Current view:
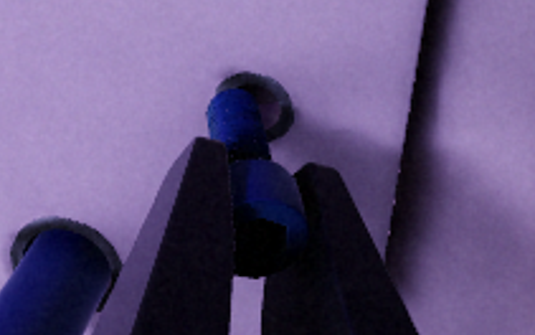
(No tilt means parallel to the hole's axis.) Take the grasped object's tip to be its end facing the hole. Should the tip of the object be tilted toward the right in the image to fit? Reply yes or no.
yes
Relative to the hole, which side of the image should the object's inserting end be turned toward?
Right
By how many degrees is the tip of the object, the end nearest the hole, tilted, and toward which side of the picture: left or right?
18.1° to the left
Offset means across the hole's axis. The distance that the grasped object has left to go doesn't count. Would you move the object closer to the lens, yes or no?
No
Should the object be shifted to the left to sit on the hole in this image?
No
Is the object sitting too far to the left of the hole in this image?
Yes
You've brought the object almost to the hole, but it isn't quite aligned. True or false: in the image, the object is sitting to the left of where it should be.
True
